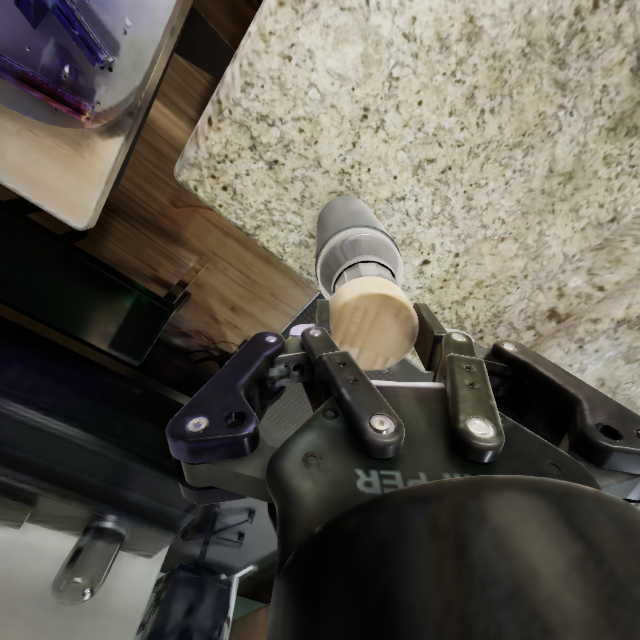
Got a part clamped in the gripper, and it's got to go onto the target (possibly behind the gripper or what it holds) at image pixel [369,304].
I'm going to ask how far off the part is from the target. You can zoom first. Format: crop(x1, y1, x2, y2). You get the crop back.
crop(280, 220, 420, 360)
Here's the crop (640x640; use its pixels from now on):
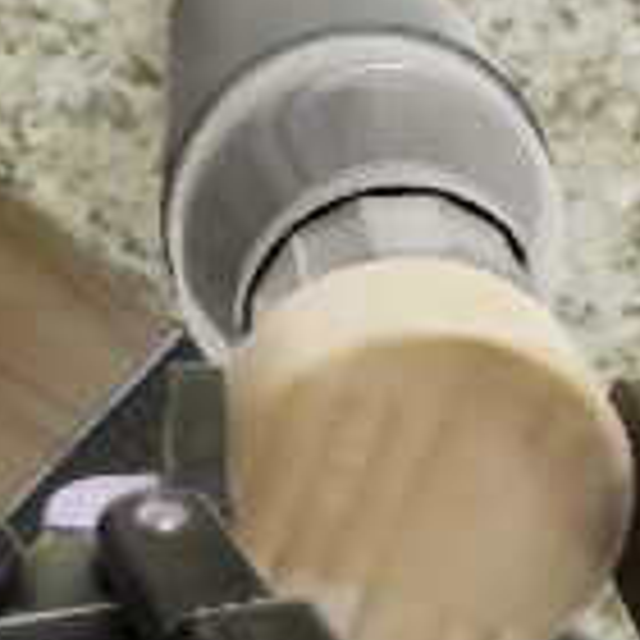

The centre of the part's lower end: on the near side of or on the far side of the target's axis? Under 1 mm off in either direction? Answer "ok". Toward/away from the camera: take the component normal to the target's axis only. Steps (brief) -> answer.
Leading end at [397, 435], target at [408, 387]
Gap along the axis ≈ 15.1 mm
Pushed straight on, it lands at [382, 382]
Its miss has a component of 11.4 px to the near side
Scale that way ≈ 6.22 px/mm
Offset = 11.4 / 6.22 = 1.8 mm
So: near side
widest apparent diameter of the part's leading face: 381 px
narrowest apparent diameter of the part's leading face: 334 px
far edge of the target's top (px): [443, 509]
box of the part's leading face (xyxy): [209, 254, 586, 594]
